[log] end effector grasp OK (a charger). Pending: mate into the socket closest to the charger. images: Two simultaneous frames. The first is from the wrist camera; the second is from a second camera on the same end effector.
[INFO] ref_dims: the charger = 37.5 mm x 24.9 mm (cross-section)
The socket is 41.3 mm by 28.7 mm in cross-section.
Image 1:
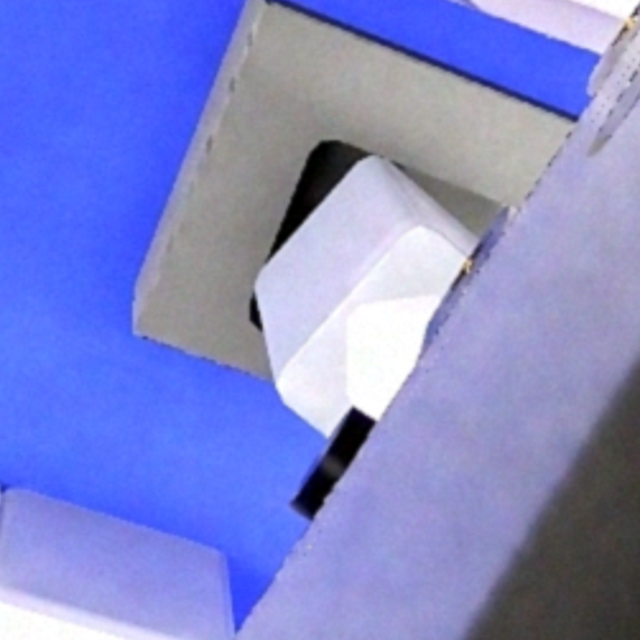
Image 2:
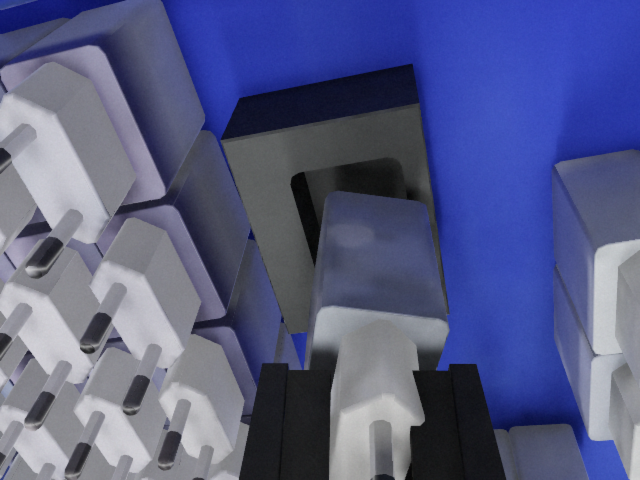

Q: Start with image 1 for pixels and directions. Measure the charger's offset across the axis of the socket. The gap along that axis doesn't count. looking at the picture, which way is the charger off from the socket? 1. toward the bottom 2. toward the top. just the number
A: 1
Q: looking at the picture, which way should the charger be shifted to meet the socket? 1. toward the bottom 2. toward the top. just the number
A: 2
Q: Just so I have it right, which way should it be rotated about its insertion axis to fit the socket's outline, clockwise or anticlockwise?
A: Anticlockwise
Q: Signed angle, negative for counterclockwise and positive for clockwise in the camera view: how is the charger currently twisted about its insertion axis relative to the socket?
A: 19.9°
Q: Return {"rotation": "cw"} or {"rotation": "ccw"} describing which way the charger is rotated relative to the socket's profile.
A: {"rotation": "cw"}
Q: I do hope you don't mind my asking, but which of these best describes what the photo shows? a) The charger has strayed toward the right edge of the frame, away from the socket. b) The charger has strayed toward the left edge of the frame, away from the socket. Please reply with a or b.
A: b
